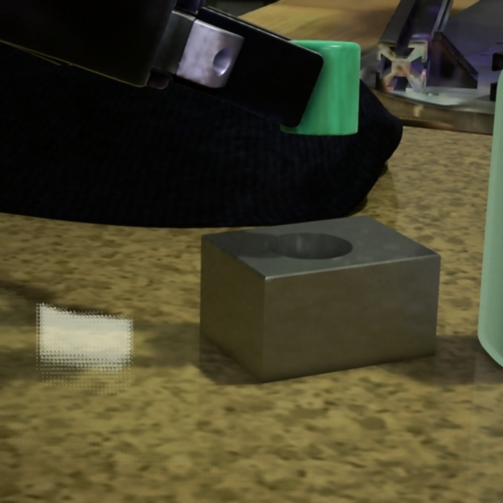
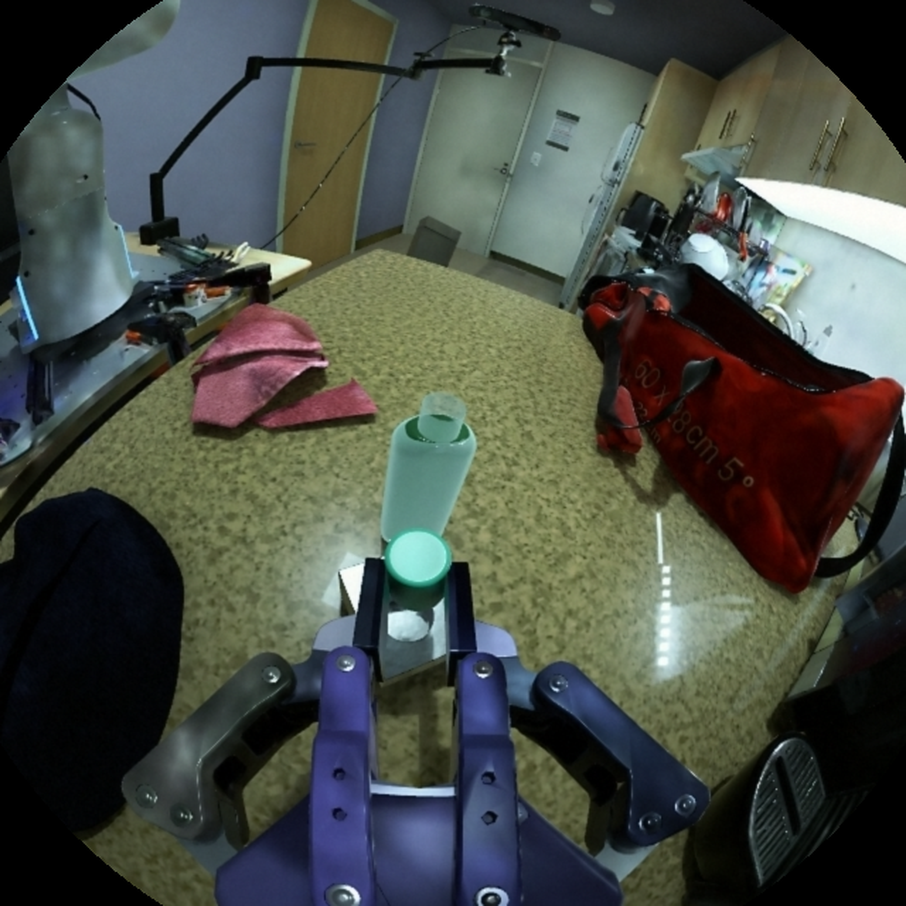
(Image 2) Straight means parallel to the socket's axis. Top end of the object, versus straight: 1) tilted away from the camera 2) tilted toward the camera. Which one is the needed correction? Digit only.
1

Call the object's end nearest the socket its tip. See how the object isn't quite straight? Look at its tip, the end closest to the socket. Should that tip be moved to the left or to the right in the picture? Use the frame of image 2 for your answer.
Left

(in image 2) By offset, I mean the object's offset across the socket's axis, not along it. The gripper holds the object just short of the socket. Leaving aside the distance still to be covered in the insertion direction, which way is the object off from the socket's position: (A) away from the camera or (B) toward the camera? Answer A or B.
A

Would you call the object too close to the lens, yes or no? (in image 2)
No

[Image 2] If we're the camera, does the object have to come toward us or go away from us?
toward us
